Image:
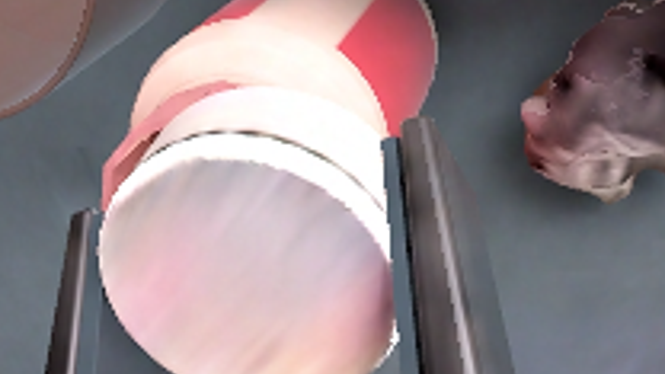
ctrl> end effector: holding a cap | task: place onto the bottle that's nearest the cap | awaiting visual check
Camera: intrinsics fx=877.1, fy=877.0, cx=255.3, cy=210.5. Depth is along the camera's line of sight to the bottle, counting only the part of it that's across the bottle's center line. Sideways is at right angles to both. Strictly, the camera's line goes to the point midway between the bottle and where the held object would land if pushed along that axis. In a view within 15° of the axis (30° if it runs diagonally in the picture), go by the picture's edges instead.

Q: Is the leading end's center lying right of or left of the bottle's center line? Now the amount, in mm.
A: Right, 8.5 mm
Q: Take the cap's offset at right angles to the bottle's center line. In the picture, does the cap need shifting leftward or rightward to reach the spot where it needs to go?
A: It needs shifting leftward.
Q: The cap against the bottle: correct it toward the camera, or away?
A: away
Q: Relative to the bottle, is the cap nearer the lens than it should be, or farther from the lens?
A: Nearer
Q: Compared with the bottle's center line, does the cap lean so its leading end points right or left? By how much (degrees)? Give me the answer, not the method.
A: Left, 6.0°
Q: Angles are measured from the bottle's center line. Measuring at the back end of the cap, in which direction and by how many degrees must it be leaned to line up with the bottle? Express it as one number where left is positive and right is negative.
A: +6.0°
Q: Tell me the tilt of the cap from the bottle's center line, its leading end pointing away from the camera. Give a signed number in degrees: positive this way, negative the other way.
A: -0.2
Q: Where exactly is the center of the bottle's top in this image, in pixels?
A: (202, 220)
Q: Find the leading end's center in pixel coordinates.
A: (276, 213)
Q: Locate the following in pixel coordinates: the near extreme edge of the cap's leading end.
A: (354, 110)
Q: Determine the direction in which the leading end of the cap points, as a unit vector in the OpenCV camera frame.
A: [0.23, -0.52, 0.82]
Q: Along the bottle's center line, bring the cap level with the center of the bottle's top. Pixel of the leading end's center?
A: (282, 204)
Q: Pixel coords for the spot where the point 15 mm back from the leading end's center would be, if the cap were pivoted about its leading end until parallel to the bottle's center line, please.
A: (243, 265)
